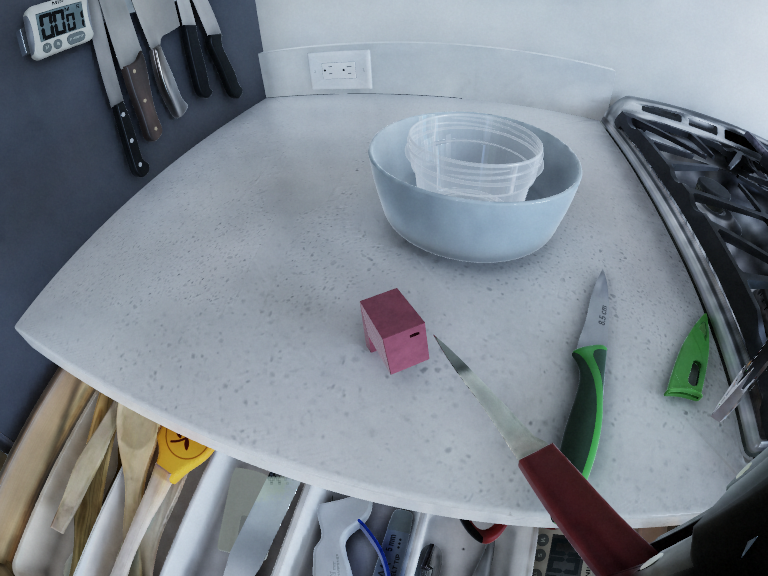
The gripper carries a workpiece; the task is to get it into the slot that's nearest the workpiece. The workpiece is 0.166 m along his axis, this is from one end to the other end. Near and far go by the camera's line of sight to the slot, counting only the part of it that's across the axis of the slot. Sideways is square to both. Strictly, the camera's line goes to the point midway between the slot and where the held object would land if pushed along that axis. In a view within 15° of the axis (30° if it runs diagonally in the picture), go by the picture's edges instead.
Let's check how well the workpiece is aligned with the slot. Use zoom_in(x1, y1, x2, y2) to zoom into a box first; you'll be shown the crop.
zoom_in(400, 300, 500, 400)
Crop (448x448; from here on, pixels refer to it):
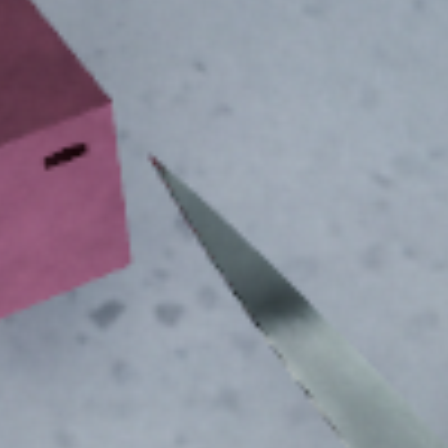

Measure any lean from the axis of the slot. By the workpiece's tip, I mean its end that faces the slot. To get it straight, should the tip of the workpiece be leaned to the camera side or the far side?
Lean it 5° to the camera side.

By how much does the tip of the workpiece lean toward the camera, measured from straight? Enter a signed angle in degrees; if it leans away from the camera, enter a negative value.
-5°

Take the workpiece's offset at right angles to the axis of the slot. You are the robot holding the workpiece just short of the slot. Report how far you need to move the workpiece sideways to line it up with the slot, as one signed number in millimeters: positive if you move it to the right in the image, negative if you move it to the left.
-7.1 mm

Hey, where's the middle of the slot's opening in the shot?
(65, 155)

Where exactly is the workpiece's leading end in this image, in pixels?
(149, 156)

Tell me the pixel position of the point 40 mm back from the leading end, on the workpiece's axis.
(343, 386)

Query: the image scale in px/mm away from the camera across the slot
6.5

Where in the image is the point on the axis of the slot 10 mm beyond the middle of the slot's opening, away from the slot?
(105, 209)

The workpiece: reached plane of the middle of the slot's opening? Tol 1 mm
no

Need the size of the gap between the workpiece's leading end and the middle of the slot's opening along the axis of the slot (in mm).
7.1 mm

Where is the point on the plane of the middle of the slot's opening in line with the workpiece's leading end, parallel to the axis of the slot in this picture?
(120, 119)
